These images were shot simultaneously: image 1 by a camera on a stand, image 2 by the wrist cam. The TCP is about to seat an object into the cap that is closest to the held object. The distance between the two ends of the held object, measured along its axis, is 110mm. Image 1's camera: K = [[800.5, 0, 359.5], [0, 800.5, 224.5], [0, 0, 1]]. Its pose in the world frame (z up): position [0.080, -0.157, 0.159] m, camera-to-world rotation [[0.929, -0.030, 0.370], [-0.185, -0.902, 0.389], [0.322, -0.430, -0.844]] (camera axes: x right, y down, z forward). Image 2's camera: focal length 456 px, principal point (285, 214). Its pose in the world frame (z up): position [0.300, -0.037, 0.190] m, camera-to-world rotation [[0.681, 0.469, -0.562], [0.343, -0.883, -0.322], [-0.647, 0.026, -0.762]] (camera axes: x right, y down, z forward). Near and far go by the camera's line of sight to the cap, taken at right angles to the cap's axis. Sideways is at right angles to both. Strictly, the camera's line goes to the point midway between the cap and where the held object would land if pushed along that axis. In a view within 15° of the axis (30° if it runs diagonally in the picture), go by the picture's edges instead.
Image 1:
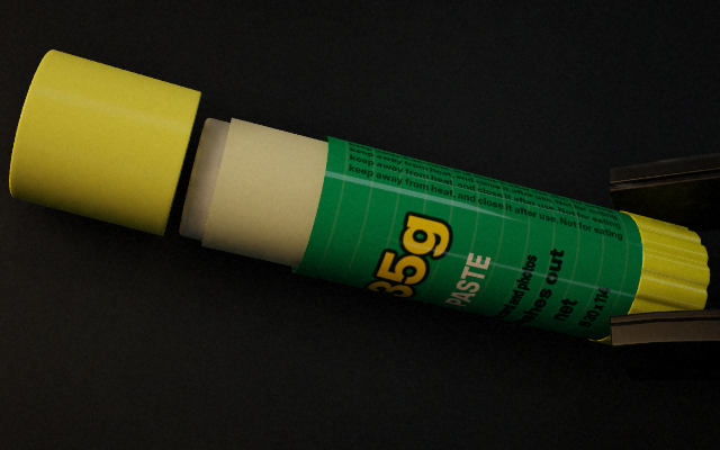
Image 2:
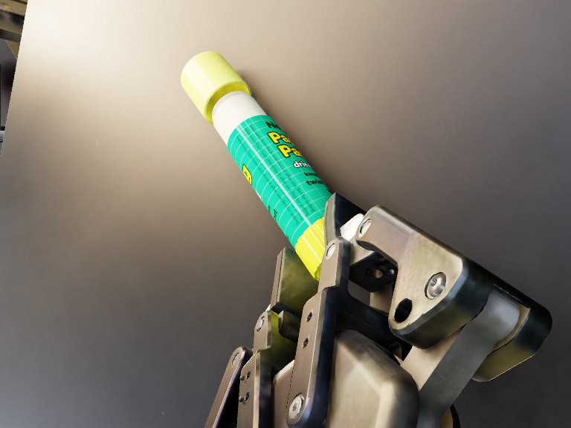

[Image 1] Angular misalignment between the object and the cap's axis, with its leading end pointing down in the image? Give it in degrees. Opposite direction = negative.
2
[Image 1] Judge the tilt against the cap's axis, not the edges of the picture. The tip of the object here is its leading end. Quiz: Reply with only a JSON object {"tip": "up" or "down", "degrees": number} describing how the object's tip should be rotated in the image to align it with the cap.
{"tip": "up", "degrees": 2}
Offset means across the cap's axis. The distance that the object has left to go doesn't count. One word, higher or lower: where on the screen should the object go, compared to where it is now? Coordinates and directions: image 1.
higher
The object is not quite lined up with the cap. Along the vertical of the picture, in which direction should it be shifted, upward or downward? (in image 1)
Upward
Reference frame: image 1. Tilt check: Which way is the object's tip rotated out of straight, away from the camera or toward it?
The tip is rotated 3° away from the camera.
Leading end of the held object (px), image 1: (192, 176)
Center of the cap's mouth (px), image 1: (182, 164)
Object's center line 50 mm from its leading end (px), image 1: (422, 231)
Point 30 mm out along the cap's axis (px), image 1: (323, 202)
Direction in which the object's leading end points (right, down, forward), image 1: [-0.96, -0.23, -0.19]
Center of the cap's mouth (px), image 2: (228, 104)
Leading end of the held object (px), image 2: (231, 109)
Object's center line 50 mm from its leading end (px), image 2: (275, 169)
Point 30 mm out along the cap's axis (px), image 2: (255, 139)
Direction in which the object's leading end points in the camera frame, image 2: [-0.51, -0.72, 0.47]
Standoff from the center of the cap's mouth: 2.5 mm
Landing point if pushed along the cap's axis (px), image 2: (229, 106)
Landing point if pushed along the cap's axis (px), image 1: (180, 172)
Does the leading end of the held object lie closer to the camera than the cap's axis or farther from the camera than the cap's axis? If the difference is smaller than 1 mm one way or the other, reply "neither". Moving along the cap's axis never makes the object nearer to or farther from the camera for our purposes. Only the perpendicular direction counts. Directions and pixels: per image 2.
Farther
